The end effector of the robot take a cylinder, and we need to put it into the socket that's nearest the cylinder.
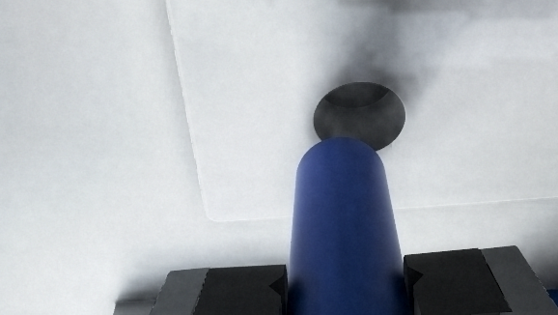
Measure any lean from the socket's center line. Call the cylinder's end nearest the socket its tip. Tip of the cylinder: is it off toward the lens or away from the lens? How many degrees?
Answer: Away from the lens, 17°
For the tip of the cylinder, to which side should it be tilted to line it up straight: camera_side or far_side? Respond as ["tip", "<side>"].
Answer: ["tip", "camera_side"]
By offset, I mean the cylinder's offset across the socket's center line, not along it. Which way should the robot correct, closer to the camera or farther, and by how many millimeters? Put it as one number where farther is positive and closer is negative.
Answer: -6.7 mm
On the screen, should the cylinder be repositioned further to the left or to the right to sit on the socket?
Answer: It should be repositioned further to the right.
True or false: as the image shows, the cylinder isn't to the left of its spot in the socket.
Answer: False
